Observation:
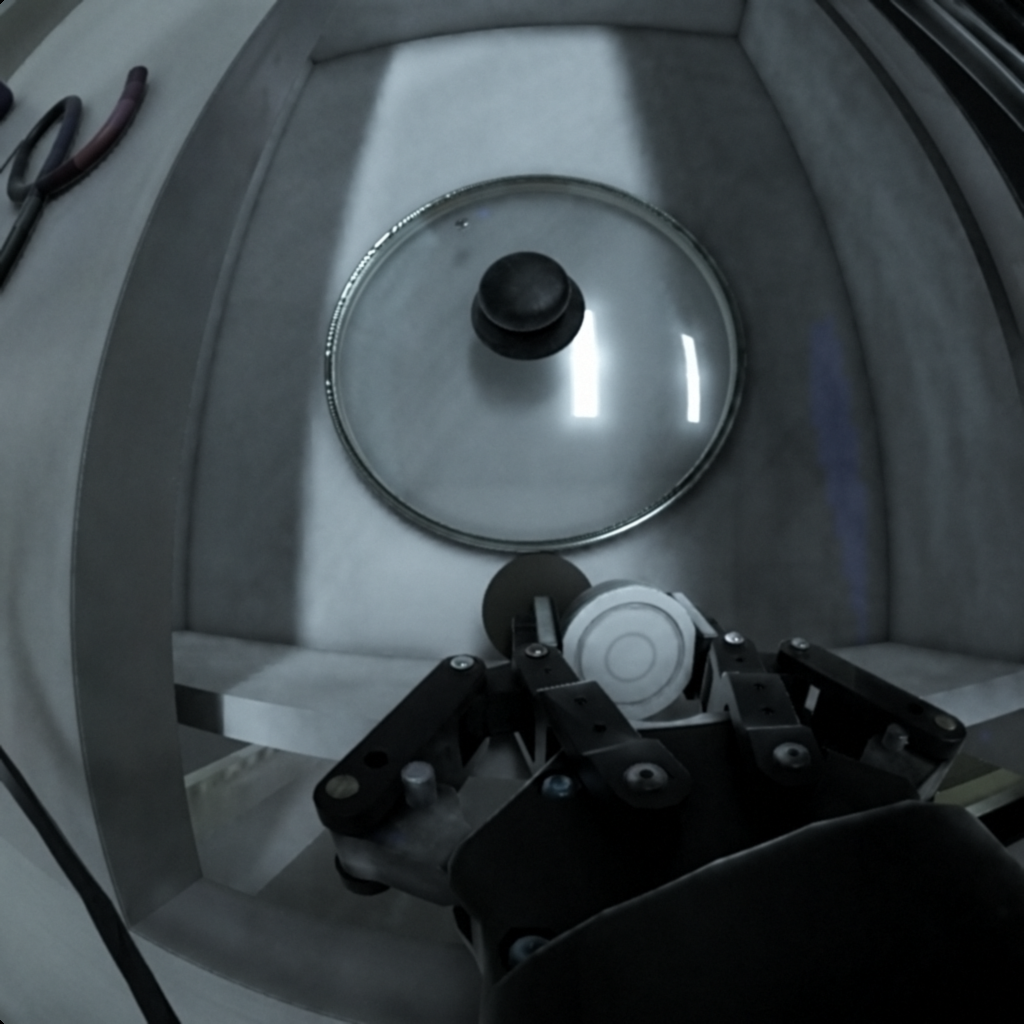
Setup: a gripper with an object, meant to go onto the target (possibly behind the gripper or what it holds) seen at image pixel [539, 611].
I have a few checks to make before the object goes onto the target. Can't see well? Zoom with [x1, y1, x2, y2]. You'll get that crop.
[370, 370, 850, 850]
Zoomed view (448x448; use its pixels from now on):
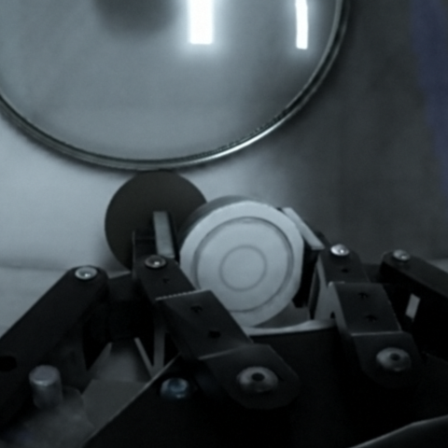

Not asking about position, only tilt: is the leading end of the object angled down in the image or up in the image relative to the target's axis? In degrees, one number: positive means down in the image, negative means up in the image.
-11

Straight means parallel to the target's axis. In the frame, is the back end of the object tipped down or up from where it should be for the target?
down

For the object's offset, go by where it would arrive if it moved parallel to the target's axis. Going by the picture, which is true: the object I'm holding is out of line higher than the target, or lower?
lower
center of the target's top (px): (158, 225)
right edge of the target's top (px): (213, 225)
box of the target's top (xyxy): [105, 171, 213, 279]
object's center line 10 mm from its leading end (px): (241, 265)
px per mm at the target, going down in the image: 2.7

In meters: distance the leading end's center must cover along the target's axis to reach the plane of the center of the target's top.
Hard to tell from nearly end-on: roughly 0.008 to 0.026 m. A side view would help.
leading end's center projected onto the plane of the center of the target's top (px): (227, 247)
